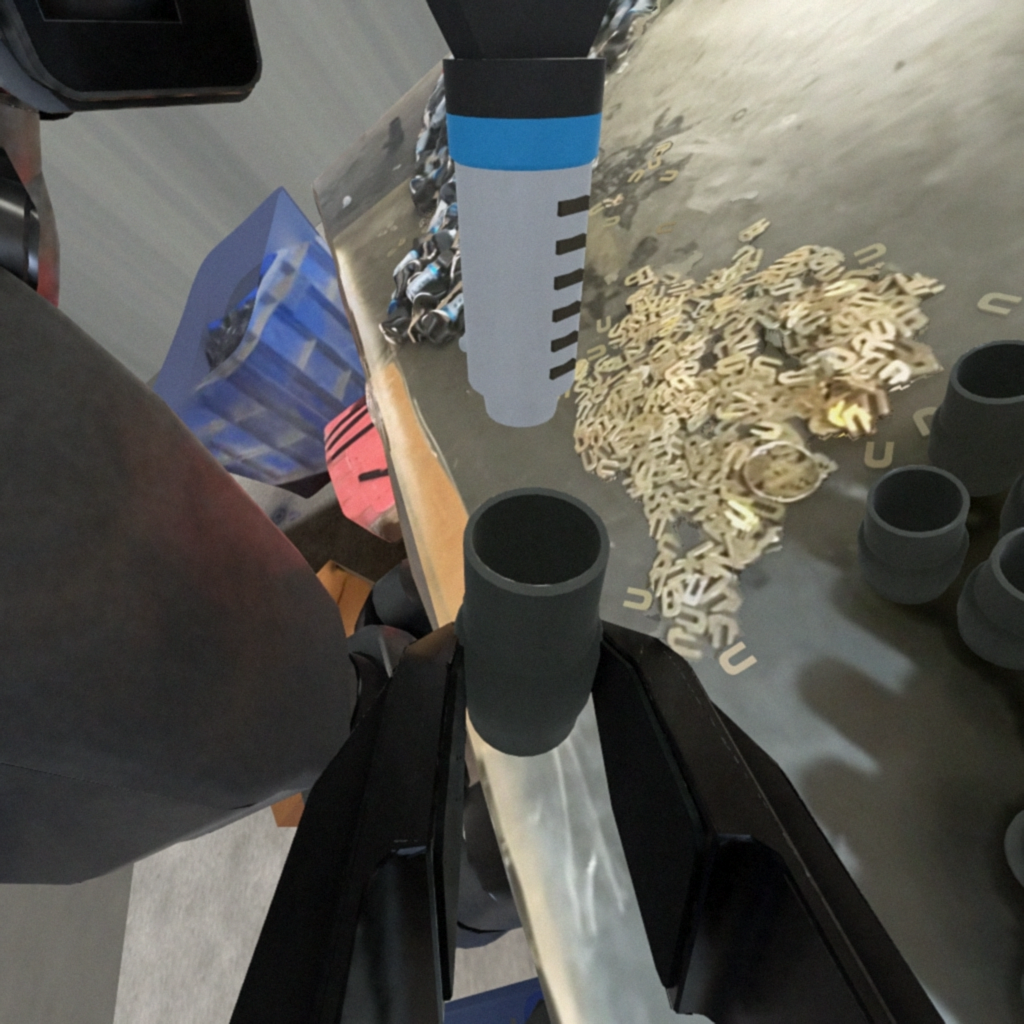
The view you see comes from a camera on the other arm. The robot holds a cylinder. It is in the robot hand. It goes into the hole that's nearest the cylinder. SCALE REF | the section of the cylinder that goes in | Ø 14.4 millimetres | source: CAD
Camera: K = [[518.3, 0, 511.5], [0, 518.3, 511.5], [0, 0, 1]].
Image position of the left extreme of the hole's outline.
x=472, y=530
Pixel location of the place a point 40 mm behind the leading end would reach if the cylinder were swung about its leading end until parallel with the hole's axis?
x=533, y=29
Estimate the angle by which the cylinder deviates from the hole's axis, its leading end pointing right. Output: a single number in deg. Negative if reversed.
1
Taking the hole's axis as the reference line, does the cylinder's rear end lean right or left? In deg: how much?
Left, 1°
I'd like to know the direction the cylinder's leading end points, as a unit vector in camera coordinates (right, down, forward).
[0.00, 0.75, 0.67]
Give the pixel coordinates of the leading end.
x=521, y=408
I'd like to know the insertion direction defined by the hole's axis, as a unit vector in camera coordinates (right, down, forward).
[-0.02, 0.74, 0.67]
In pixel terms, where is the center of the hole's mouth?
x=537, y=533
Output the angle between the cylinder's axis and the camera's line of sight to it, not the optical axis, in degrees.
60°
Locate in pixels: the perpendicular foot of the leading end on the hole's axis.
x=541, y=463
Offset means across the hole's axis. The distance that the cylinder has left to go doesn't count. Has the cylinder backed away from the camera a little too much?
Yes
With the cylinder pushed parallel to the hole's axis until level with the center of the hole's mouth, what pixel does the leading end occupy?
x=518, y=476
